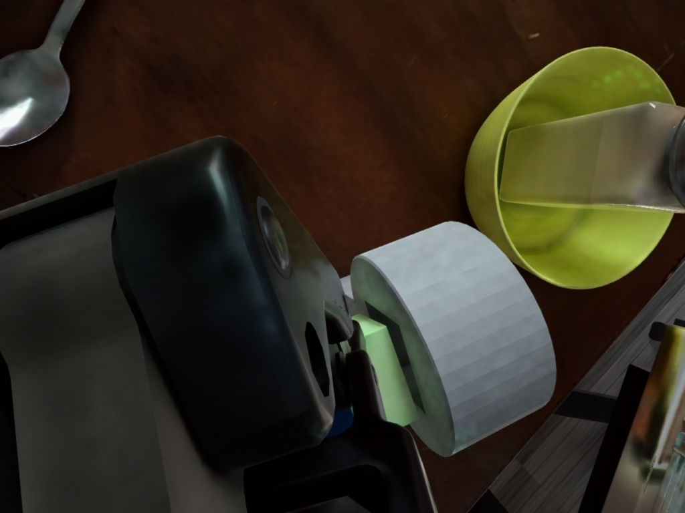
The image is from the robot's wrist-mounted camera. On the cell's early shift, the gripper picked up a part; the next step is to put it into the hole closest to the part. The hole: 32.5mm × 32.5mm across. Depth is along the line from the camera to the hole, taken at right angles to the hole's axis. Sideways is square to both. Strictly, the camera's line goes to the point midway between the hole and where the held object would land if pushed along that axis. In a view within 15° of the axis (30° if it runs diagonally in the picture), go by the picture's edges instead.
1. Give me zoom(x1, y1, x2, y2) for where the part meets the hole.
zoom(290, 240, 540, 490)
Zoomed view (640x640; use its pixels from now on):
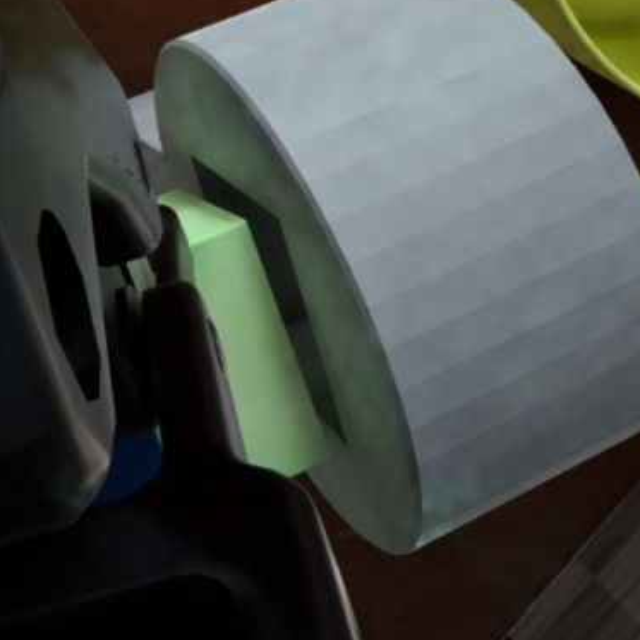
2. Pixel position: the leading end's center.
(247, 309)
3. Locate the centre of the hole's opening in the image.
(262, 288)
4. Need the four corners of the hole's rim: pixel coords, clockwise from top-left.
(189, 153), (278, 218), (348, 447), (249, 341)
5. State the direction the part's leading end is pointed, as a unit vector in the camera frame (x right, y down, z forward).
[0.91, -0.35, 0.21]
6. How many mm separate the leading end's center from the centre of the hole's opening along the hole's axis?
3 mm
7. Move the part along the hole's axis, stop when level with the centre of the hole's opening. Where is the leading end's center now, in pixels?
(267, 300)
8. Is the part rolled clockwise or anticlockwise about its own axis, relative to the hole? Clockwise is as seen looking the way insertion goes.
Anticlockwise
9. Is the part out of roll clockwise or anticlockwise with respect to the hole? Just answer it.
Anticlockwise
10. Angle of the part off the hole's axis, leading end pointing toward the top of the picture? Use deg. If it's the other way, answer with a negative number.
0
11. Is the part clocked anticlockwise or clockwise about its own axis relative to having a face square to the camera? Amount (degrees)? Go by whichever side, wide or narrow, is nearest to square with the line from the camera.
20 degrees clockwise
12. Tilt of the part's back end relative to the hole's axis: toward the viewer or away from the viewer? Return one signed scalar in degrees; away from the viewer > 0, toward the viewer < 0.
0
